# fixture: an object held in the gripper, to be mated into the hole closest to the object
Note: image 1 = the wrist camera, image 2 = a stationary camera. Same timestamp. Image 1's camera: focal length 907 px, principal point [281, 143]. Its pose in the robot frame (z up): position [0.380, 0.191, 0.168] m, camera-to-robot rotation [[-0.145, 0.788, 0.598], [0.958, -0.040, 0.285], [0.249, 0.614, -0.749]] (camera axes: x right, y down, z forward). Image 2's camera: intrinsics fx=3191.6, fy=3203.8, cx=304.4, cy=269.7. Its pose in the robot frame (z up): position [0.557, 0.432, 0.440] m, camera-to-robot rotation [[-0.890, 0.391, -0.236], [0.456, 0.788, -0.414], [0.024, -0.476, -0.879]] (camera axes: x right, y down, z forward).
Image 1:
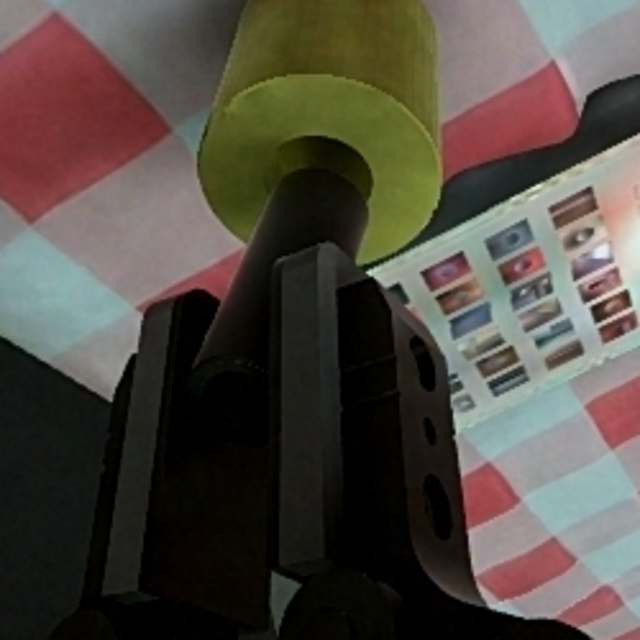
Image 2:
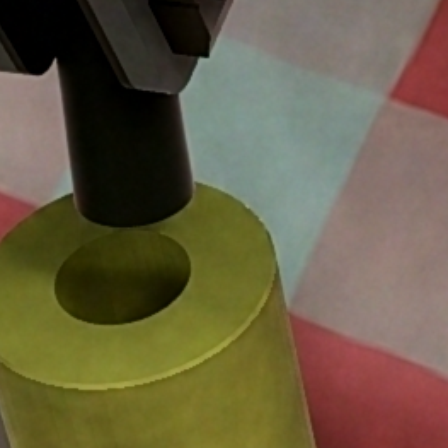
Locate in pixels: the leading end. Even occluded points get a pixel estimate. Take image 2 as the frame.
[135, 197]
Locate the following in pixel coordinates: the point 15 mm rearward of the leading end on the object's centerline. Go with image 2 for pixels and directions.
[120, 99]
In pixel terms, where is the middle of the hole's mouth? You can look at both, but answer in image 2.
[122, 277]
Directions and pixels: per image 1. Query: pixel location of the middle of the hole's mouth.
[317, 180]
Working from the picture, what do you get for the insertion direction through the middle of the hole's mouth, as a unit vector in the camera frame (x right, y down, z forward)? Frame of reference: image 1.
[0.13, -0.58, 0.80]
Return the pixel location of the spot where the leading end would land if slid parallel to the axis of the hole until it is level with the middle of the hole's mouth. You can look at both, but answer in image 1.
[326, 162]
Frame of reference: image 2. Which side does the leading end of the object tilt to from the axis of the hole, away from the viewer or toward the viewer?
Toward
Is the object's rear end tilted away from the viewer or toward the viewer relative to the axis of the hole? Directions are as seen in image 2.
Away
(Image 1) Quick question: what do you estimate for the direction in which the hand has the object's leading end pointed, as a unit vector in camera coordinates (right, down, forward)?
[0.25, -0.45, 0.86]
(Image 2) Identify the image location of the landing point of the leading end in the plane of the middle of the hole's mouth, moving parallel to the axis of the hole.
[152, 268]
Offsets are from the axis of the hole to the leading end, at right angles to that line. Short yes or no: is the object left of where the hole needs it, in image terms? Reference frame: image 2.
No
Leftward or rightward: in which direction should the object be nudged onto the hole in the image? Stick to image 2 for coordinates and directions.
Leftward
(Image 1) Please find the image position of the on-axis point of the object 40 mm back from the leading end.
[248, 384]
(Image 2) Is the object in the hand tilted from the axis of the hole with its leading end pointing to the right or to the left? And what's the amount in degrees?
Left, 5°
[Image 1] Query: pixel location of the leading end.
[319, 211]
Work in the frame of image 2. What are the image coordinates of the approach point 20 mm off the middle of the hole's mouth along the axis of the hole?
[94, 165]
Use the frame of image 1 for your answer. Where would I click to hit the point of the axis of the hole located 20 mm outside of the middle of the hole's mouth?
[305, 260]
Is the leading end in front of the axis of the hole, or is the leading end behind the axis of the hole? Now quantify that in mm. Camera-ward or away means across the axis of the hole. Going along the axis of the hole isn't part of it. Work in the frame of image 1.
In front, 4.1 mm
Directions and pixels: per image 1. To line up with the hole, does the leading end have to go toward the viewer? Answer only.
No
